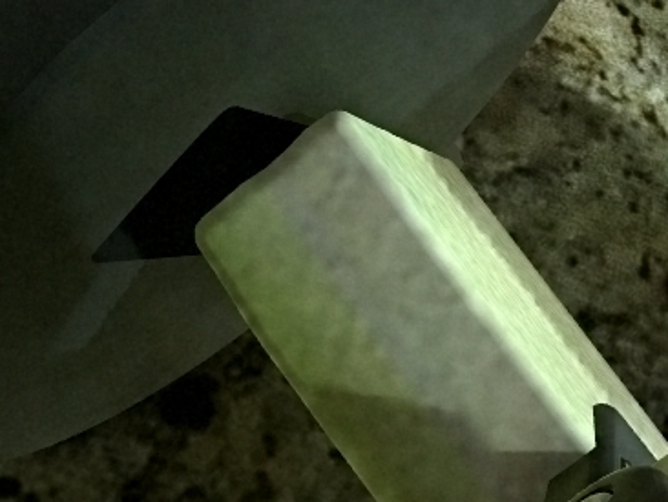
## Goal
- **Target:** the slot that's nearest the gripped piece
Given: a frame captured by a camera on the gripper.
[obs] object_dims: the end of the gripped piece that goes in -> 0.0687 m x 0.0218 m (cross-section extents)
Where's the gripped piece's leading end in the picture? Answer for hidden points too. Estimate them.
[347, 182]

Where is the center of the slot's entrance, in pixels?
[286, 195]

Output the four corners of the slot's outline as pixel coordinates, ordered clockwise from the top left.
[228, 104], [407, 152], [317, 242], [82, 264]

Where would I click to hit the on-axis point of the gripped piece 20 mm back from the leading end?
[431, 297]

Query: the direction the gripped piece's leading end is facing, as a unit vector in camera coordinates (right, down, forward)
[-0.59, -0.77, 0.25]

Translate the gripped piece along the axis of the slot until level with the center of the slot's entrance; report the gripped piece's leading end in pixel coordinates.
[336, 169]

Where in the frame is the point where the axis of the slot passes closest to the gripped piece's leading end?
[297, 208]

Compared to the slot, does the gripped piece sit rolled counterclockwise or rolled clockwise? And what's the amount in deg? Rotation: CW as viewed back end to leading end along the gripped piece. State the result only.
1.6 degrees clockwise

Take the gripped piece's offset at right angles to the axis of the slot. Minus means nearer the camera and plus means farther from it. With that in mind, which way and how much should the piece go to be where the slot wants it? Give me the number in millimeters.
-8 mm

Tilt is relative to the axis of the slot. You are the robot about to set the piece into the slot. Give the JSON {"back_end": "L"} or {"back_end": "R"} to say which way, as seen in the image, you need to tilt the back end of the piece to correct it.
{"back_end": "R"}

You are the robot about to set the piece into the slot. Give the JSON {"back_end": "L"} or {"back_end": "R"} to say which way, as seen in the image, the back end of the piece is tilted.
{"back_end": "L"}

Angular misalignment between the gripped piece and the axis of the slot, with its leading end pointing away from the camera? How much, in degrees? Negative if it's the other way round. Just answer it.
-1.0

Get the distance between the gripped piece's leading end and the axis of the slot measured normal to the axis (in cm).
1.1
